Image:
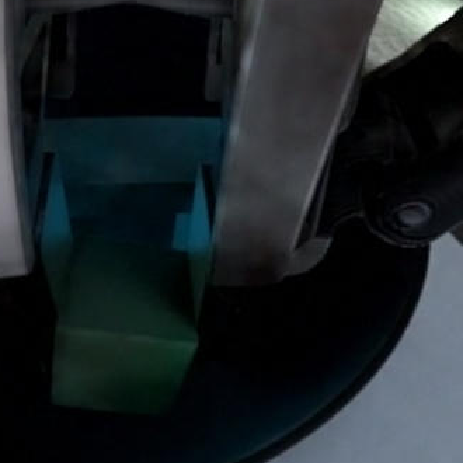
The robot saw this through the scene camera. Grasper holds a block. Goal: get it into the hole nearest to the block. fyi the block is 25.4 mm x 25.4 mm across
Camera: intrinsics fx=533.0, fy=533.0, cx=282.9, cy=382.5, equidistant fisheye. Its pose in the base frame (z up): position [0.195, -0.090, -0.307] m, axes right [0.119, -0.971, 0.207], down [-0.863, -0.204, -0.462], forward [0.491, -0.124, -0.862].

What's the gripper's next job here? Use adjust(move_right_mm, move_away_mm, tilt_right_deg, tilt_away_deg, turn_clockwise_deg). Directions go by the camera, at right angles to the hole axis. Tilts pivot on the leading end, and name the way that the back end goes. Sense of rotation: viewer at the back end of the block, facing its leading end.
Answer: adjust(-0.2, -1.7, 7, 7, -8)

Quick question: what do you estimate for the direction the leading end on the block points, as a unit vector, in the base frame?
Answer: [0.97, 0.23, -0.11]

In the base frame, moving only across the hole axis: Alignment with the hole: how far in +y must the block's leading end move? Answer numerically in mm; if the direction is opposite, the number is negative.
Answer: 0.3

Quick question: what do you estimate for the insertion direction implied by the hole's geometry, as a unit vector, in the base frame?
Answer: [0.93, 0.36, 0.00]

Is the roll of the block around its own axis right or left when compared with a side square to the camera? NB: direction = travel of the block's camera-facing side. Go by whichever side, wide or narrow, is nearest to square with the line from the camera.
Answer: Right

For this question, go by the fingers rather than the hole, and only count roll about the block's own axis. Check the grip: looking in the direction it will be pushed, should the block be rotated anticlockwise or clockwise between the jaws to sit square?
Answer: It should be rotated anticlockwise between the jaws.

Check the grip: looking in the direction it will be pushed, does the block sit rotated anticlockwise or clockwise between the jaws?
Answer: It sits rotated clockwise between the jaws.

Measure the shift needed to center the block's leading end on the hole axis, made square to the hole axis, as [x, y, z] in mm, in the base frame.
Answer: [-0.1, 0.3, 1.7]
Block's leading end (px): [124, 282]
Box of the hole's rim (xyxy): [51, 213, 194, 305]
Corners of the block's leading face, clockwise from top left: [73, 230], [195, 249], [167, 326], [63, 312]
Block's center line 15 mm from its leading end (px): [120, 336]
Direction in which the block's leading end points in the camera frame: [-0.13, -0.83, 0.54]
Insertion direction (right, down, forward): [-0.24, -0.88, 0.41]
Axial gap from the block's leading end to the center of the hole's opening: 4.5 mm
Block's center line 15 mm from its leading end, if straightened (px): [130, 340]
